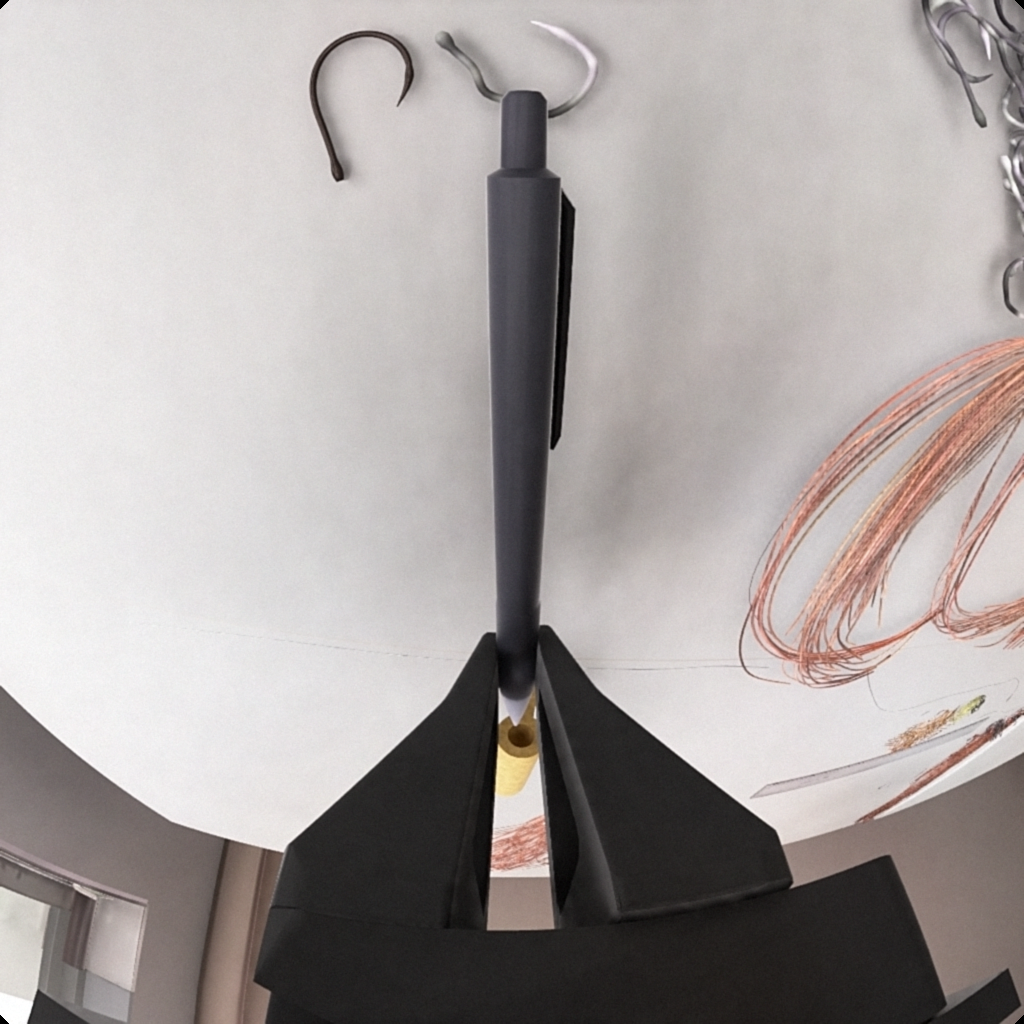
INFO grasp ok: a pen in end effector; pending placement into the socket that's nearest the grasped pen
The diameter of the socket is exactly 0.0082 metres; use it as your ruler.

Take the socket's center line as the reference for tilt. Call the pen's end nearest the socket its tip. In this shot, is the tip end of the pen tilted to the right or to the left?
It's tilted to the right.
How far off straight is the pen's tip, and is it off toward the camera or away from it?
3°, away from the camera
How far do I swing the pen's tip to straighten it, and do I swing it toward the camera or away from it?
3°, toward the camera
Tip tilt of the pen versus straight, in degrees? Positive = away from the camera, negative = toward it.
+3°
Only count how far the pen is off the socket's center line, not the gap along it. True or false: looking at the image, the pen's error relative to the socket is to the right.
False
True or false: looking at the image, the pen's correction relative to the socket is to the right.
True
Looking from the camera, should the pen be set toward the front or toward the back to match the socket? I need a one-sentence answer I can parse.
It should be set toward the back.
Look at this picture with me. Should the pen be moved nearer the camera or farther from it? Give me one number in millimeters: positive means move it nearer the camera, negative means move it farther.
-1.3 mm
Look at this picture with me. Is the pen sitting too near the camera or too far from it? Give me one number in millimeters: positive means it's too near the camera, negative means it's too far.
+1.3 mm
